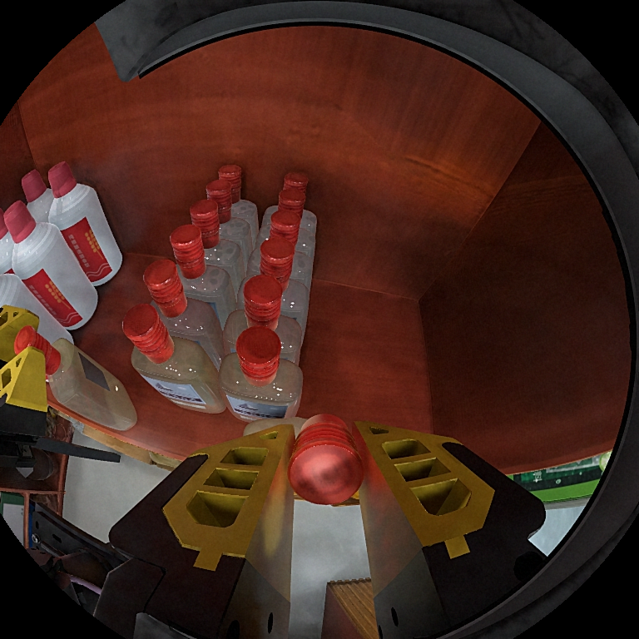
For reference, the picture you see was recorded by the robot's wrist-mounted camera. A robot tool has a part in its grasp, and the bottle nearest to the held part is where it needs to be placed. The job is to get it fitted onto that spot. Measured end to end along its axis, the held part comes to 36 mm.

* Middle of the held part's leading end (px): (324, 436)
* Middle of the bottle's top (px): (296, 436)
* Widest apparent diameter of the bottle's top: 40 px
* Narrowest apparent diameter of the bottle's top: 38 px
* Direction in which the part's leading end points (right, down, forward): [0.01, 0.12, 0.99]
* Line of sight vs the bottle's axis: 9 deg
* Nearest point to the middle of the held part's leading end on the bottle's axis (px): (299, 432)
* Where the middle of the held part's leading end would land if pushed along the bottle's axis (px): (318, 439)

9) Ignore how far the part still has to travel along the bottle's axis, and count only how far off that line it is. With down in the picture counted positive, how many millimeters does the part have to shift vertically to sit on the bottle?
-1 mm

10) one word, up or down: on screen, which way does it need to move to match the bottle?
up

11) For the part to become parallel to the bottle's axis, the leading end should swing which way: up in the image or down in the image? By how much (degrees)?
Down, 25 deg

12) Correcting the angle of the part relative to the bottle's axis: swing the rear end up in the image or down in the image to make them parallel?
Up
